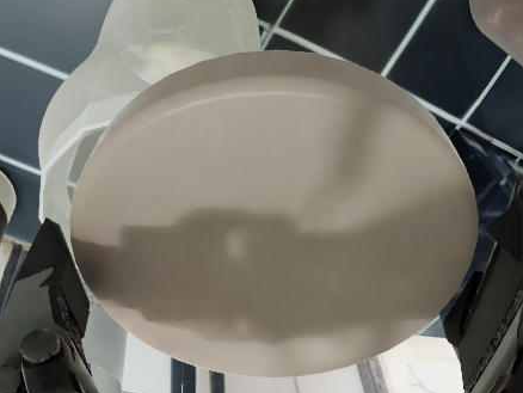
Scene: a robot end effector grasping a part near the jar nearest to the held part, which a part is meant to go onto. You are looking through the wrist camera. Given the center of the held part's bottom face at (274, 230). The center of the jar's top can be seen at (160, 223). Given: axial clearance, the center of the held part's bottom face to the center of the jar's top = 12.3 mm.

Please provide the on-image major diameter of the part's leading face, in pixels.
370
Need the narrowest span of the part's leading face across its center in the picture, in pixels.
288
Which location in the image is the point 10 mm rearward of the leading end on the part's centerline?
(274, 255)
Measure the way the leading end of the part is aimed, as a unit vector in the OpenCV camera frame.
[0.01, -0.45, 0.89]
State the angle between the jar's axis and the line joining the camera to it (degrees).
44.0
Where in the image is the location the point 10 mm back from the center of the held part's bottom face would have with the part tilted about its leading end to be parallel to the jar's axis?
(279, 256)
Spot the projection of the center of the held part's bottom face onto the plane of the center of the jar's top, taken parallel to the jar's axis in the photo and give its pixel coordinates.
(268, 201)
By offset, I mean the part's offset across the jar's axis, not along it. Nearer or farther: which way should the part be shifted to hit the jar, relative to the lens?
Farther
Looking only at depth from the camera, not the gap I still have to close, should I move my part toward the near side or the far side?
Toward the far side.
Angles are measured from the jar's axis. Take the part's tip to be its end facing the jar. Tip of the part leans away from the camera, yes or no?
Yes
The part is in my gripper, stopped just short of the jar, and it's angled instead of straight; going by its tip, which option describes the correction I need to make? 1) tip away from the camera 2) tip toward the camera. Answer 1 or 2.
2
